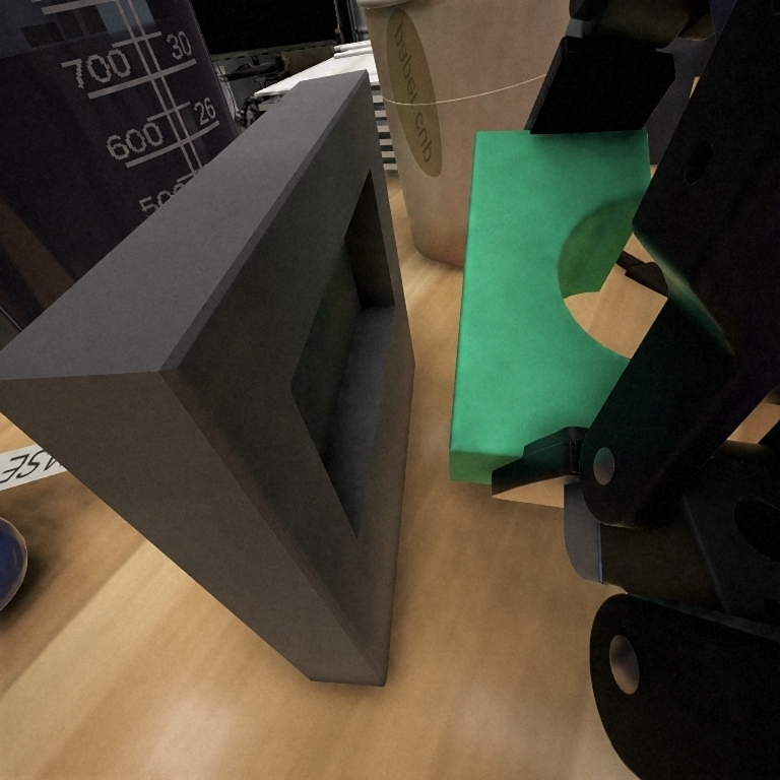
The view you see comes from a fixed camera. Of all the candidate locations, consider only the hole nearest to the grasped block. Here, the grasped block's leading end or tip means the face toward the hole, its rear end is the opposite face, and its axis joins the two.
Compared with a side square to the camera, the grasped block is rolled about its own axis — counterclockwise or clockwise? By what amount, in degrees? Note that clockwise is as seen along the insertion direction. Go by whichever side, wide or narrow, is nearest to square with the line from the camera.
Clockwise, 29°
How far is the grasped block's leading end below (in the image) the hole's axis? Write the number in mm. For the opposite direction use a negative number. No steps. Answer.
-1.9
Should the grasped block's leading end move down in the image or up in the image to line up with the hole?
Down
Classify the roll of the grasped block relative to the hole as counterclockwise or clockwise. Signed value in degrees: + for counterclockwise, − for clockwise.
25
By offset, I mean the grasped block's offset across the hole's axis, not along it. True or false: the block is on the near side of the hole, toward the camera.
False
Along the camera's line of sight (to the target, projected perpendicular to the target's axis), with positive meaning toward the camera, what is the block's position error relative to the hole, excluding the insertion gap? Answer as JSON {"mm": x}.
{"mm": -11.4}
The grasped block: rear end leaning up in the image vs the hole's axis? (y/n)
No
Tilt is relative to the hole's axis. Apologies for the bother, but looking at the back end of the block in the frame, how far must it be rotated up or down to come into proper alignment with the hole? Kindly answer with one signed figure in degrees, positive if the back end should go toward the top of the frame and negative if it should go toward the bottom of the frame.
+7°
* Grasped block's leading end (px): [462, 313]
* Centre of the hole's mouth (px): [364, 329]
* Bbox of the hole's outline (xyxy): [288, 167, 395, 541]
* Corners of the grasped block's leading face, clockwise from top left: [475, 128], [469, 236], [450, 480], [448, 449]
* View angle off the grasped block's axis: 89°
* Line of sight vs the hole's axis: 77°
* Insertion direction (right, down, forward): [-0.98, 0.04, 0.18]
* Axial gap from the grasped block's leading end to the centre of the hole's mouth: 21.1 mm
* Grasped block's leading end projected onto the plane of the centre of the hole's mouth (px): [375, 320]
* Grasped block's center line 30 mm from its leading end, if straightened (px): [597, 303]
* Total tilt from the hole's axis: 7°
